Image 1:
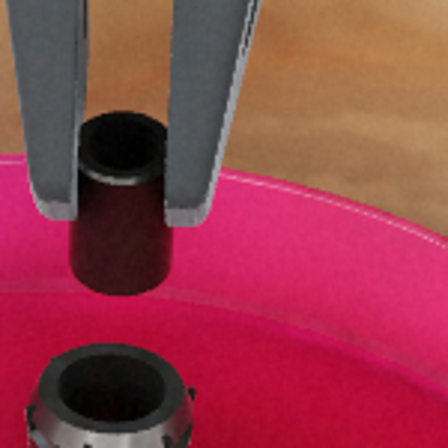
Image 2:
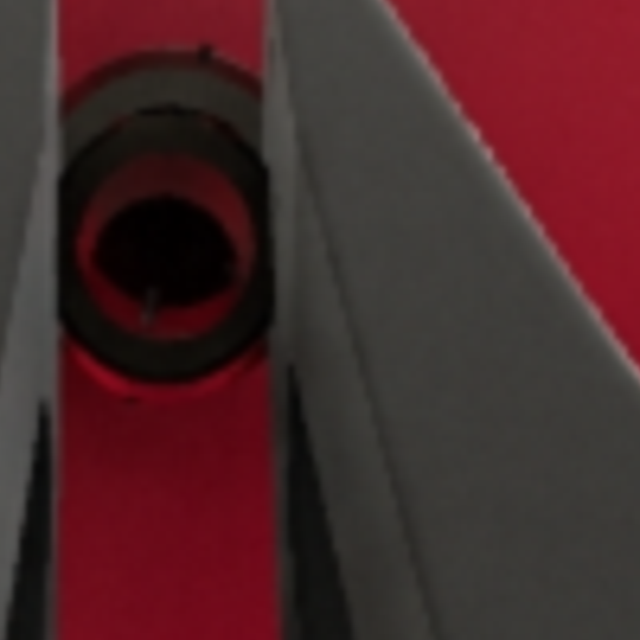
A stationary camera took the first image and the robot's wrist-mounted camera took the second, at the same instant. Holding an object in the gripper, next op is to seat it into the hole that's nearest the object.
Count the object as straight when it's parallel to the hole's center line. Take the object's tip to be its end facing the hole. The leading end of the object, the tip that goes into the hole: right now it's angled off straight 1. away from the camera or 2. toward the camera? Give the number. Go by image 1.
1
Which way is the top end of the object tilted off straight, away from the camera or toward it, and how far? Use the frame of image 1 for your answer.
Toward the camera, 8 degrees
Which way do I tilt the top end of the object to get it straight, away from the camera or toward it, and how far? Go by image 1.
Away from the camera, 8 degrees
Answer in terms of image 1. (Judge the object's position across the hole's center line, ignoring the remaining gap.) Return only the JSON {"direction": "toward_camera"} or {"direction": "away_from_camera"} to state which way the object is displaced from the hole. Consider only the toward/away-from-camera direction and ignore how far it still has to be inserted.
{"direction": "away_from_camera"}
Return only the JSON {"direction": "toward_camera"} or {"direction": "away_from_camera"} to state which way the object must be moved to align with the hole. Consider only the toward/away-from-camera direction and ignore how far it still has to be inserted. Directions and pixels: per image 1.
{"direction": "toward_camera"}
